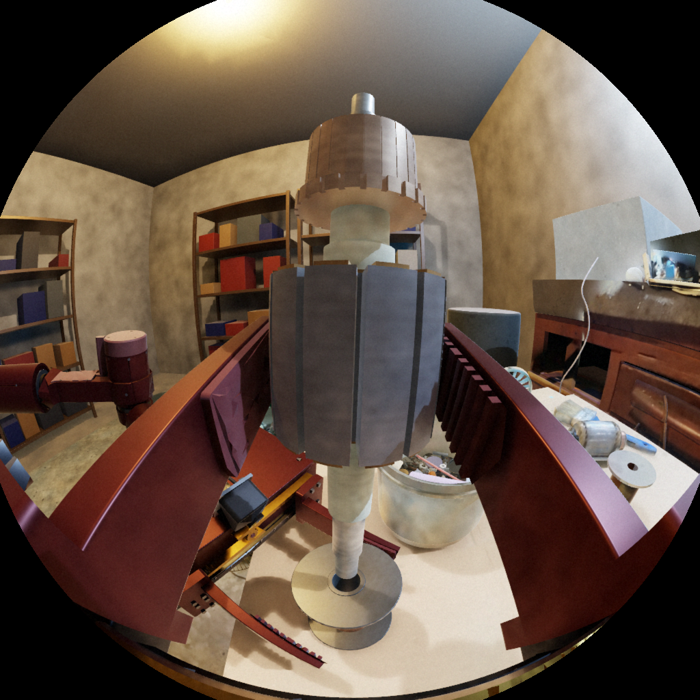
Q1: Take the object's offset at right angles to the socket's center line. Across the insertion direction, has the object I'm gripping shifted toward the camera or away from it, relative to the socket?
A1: It has shifted toward the camera.

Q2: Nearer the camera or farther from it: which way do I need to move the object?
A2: Farther from it.

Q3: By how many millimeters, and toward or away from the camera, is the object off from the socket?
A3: 2 mm toward the camera.

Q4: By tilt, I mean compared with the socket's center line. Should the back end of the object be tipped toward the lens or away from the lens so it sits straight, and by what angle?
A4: Toward the lens, 3°

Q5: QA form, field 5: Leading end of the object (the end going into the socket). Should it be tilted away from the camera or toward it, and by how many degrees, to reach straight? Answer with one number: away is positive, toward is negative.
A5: 3°

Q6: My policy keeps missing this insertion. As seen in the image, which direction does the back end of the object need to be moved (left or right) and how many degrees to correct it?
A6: Left, 4 degrees

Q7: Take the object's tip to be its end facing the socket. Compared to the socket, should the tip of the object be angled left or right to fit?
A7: Right.

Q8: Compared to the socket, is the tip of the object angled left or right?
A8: Left.
